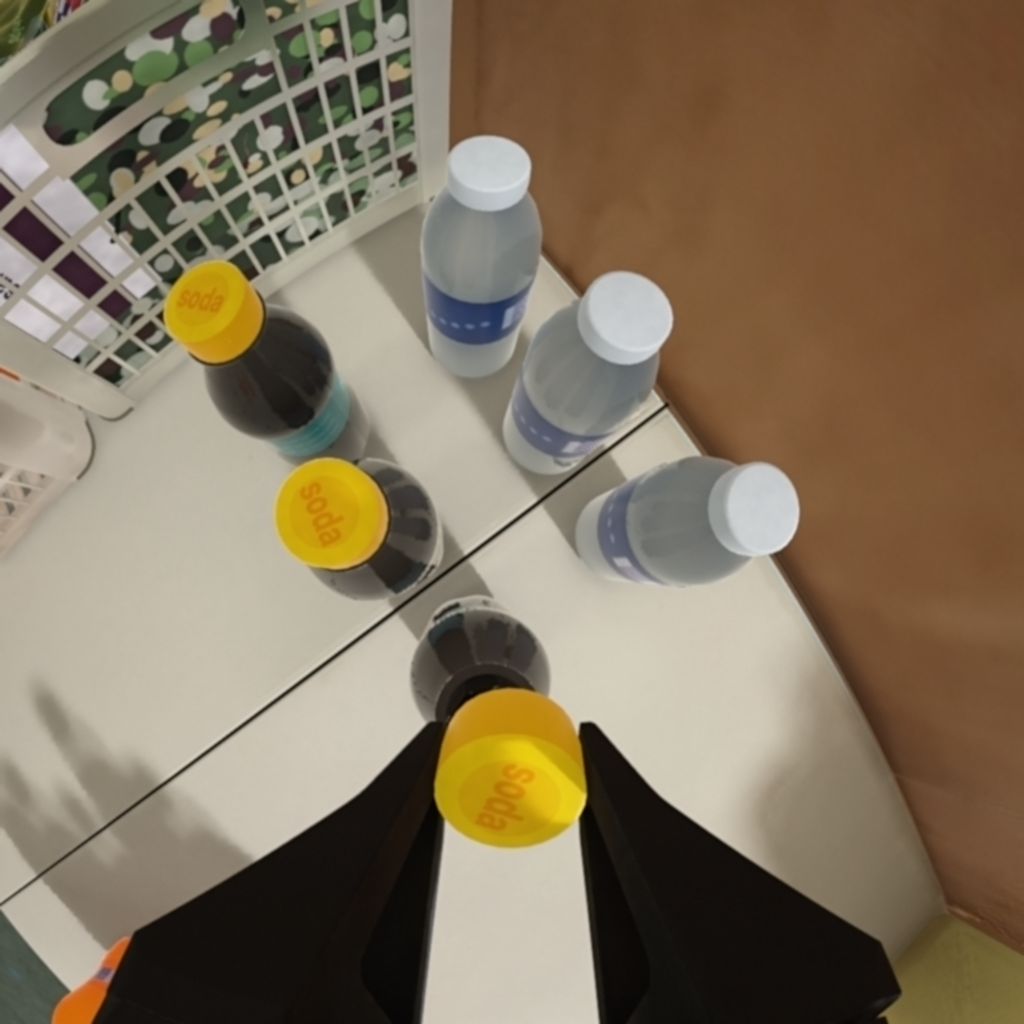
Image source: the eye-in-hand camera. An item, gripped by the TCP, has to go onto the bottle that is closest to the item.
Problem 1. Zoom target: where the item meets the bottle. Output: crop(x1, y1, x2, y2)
crop(370, 570, 630, 830)
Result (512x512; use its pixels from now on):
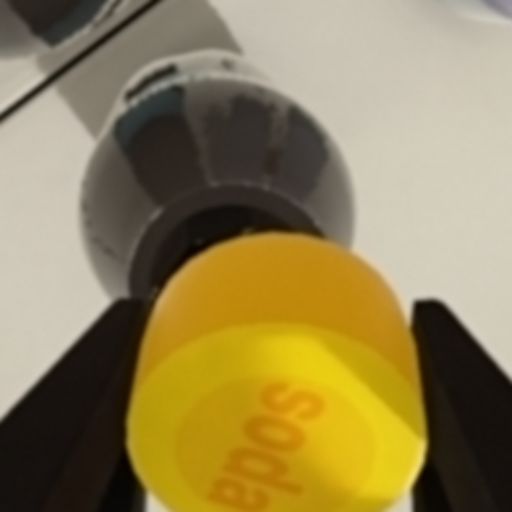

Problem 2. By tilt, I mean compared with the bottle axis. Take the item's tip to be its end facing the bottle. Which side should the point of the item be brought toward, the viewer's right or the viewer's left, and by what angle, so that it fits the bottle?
The viewer's left, 9°

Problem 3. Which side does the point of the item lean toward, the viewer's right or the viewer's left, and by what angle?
The viewer's right, 9°

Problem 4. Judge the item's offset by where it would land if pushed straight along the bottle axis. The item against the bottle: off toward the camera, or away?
toward the camera

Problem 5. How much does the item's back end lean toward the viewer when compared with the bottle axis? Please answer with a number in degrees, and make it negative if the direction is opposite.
-12

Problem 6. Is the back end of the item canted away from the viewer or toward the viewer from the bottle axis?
Away

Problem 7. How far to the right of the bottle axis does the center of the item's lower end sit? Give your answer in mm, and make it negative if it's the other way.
+4

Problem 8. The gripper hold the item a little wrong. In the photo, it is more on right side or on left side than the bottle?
Right side
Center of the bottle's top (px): (239, 315)
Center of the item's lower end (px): (278, 345)
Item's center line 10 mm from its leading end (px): (277, 398)
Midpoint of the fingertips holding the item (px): (279, 343)
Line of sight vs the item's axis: 33°
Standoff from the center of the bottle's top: 24 mm
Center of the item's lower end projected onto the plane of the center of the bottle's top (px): (259, 284)
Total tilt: 15°
